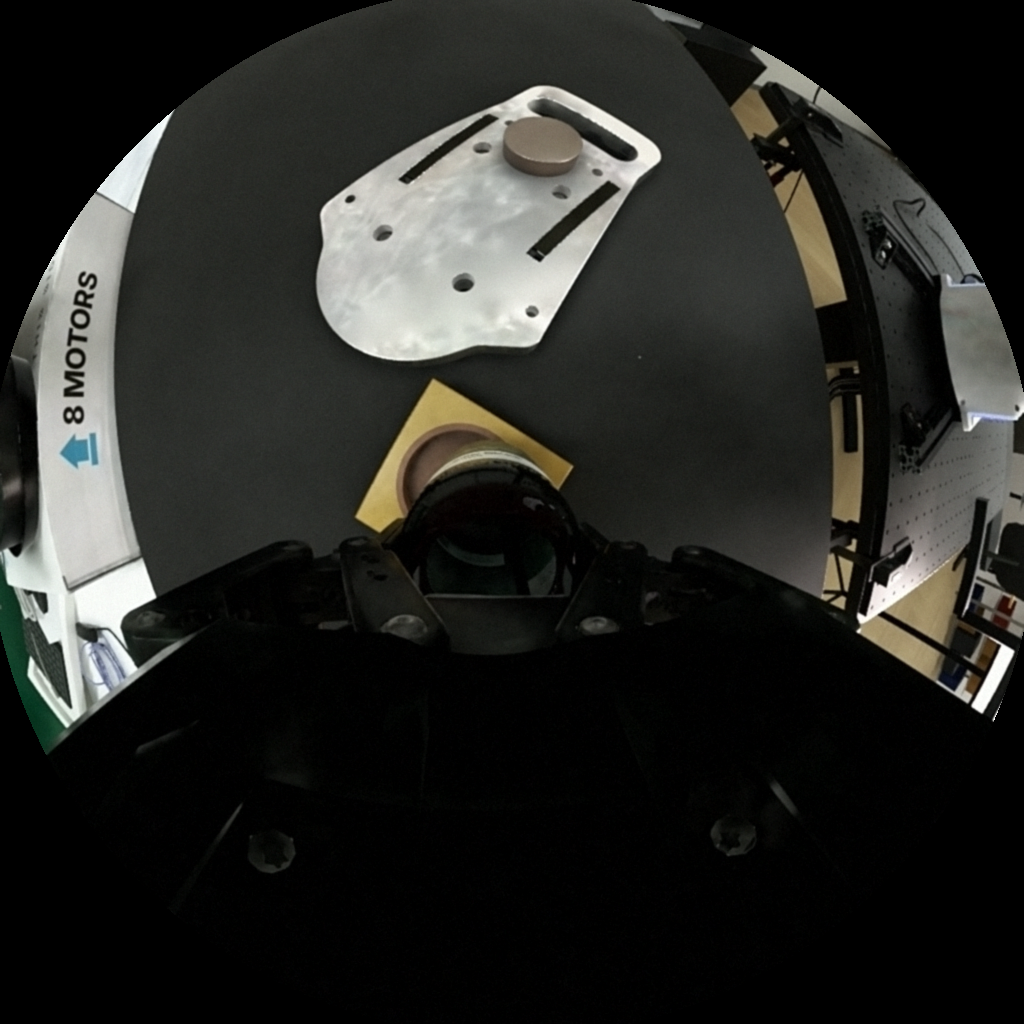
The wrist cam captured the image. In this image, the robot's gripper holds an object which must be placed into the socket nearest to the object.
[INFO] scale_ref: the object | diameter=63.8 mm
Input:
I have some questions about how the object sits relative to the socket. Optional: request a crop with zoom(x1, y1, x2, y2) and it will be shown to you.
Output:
zoom(360, 350, 670, 660)
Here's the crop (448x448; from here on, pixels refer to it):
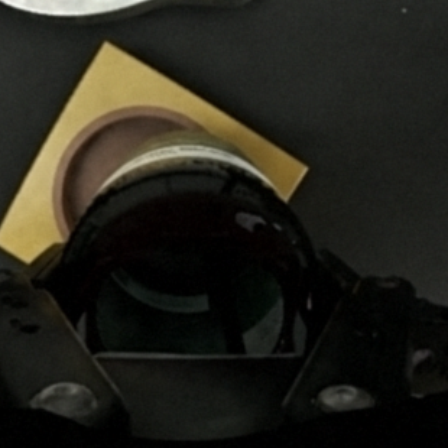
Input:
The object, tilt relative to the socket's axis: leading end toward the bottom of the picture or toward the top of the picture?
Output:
Up
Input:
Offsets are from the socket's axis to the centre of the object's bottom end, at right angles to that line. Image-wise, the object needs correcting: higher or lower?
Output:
Higher
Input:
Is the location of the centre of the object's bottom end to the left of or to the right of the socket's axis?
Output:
Right
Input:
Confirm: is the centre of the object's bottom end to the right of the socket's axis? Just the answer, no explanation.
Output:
Yes
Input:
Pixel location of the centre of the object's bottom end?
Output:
[185, 210]
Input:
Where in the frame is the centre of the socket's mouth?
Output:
[143, 199]
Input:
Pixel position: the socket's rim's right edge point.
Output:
[226, 198]
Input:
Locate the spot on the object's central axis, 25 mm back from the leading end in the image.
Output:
[186, 227]
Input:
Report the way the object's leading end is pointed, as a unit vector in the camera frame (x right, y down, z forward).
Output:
[-0.07, -0.29, 0.96]
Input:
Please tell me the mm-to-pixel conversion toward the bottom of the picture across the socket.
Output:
2.5
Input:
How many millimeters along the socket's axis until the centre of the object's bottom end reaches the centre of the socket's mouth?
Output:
Hard to tell when looking along the axis: about 0 to 7 mm. A look from the side would settle it.
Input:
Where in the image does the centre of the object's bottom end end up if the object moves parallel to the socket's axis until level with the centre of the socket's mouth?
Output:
[185, 208]
